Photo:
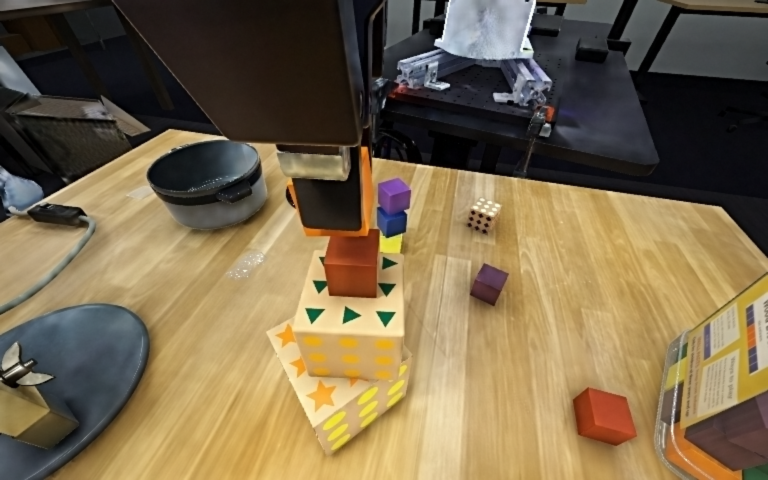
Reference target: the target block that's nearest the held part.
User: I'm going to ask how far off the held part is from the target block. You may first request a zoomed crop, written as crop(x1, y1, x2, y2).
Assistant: crop(280, 190, 410, 320)
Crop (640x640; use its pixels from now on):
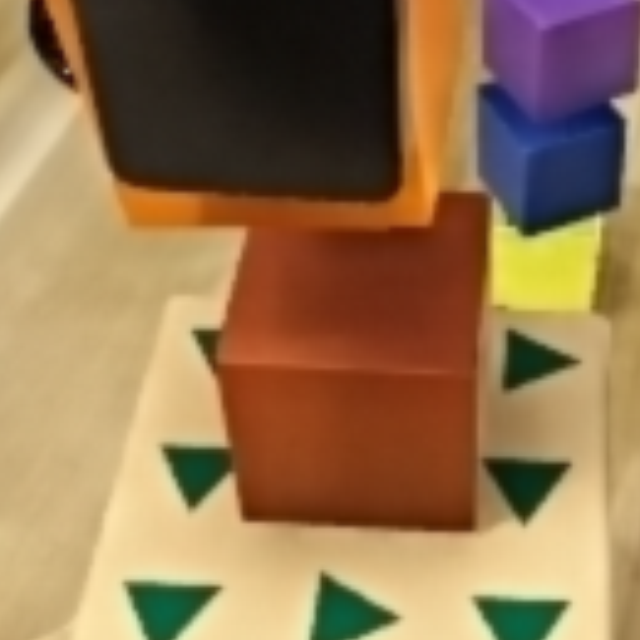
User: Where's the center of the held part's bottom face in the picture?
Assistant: (306,129)
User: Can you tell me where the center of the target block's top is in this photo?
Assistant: (360,270)
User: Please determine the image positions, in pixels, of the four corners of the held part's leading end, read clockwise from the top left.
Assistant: (199,43), (466,38), (432,230), (127,231)
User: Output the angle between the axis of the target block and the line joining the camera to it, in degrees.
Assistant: 46°
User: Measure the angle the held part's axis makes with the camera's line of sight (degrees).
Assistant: 52°
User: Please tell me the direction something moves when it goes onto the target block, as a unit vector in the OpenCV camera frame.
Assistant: [-0.02, 0.72, 0.69]
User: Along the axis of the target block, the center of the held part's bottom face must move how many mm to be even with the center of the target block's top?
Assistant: 21.4 mm
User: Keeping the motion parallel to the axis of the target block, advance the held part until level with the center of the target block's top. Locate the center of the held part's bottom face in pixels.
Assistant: (323,300)
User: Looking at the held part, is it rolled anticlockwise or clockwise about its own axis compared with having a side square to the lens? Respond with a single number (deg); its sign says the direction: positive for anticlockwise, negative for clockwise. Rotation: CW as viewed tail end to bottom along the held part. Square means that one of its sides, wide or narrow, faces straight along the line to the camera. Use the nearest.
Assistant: -19
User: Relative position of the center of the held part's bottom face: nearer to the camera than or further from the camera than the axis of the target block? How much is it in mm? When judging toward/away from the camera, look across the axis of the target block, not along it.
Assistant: nearer, 3.8 mm
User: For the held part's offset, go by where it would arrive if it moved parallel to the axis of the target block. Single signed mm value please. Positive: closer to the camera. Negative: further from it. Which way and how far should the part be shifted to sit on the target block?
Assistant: -3.8
